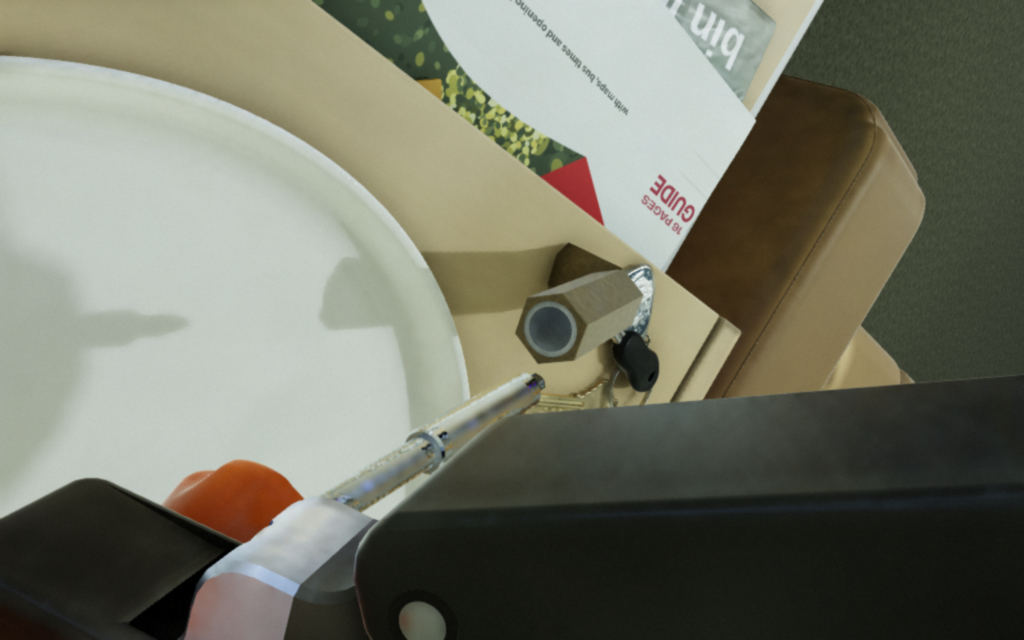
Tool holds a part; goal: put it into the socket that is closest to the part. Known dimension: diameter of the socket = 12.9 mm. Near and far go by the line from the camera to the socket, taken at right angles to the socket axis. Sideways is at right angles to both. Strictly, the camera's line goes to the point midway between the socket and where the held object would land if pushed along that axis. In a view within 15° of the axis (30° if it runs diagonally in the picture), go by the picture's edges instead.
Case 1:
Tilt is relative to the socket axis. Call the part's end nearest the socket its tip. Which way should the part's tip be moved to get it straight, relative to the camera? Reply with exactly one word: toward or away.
away

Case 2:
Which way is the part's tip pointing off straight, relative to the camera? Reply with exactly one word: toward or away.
toward

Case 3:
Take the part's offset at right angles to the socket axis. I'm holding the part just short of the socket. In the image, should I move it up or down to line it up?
up

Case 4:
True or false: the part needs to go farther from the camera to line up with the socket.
True
